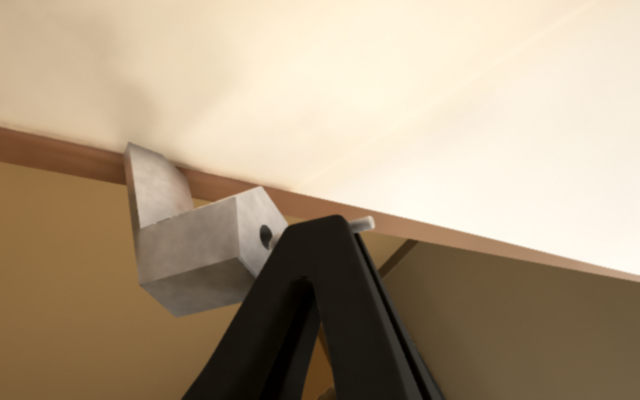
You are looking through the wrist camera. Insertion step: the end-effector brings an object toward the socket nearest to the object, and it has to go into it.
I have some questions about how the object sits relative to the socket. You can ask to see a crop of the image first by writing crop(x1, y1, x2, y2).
crop(190, 170, 390, 370)
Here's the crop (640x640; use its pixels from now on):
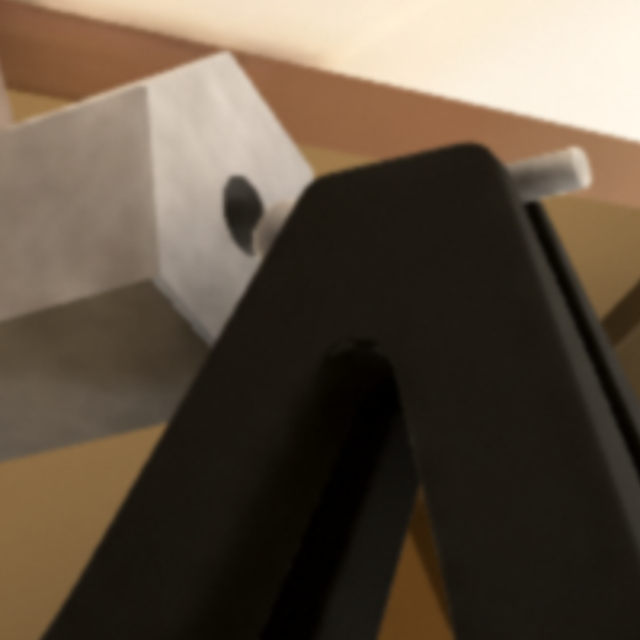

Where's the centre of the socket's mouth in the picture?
(246, 215)

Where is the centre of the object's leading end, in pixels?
(265, 245)

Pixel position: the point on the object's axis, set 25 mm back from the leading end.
(571, 172)

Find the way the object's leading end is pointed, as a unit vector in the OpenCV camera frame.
[-0.86, 0.24, 0.44]

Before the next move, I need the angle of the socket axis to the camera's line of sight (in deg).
62°

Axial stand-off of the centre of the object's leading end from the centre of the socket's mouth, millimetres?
3.2 mm

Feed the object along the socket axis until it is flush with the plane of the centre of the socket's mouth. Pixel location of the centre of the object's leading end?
(229, 255)

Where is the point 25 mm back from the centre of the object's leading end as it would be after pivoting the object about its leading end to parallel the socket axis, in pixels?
(579, 156)

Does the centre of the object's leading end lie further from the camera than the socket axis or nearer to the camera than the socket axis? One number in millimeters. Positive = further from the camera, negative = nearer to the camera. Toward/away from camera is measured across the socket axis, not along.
-4.2

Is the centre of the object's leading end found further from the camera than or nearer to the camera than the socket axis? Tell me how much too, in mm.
Nearer, 4.2 mm

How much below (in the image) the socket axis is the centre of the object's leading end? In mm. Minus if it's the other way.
2.6

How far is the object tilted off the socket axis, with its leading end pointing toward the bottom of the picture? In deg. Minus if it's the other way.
-2

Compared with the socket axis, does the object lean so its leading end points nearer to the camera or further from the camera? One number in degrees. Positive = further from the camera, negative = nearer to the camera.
6

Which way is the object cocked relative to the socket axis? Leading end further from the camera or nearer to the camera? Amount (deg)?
Further, 6°
